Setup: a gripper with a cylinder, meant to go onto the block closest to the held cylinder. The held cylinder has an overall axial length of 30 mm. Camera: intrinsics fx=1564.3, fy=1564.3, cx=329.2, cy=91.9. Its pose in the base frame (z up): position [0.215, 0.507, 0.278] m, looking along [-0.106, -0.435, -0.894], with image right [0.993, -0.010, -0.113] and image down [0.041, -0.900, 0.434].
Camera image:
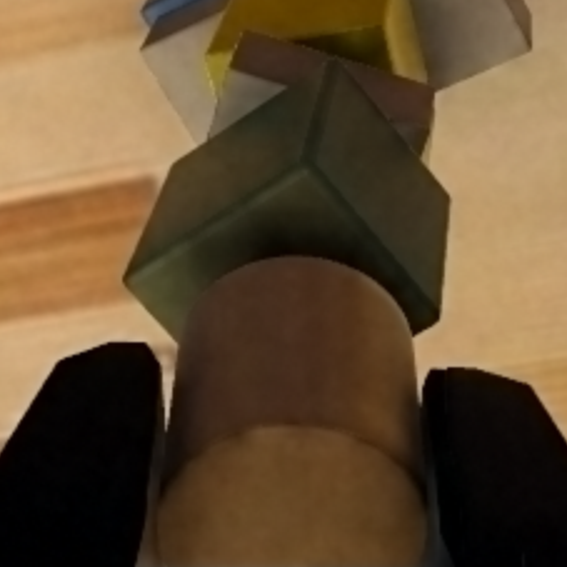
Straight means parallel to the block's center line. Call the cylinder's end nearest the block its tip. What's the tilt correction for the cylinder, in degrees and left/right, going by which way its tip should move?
7° right
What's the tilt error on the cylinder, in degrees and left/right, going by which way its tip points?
7° left
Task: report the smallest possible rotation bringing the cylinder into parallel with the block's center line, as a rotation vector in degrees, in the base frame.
[-1, -7, 0]
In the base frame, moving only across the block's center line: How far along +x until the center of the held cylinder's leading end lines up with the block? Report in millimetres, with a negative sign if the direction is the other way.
-3.0
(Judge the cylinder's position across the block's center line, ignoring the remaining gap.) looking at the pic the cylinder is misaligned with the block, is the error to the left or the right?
to the right
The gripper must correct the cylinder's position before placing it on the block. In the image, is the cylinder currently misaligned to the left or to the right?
To the right
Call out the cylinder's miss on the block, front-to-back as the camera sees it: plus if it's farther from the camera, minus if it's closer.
+1.6 mm
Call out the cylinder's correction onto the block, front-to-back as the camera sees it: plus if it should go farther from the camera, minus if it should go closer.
-1.6 mm
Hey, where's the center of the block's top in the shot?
(278, 303)
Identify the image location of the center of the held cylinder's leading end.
(296, 353)
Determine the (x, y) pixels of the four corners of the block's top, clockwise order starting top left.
(115, 282), (307, 160), (445, 323), (253, 433)
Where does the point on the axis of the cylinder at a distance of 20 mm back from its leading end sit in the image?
(294, 464)
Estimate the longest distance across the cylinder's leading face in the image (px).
235
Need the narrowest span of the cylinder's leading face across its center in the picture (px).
192
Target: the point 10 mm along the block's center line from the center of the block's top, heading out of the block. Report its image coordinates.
(266, 350)
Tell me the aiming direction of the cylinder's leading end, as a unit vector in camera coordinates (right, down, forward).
[-0.01, -0.45, 0.89]
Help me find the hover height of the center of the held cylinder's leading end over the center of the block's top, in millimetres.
7.0
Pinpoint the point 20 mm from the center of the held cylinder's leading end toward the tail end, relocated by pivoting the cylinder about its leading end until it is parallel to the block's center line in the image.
(271, 462)
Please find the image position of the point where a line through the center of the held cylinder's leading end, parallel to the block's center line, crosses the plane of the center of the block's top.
(303, 320)
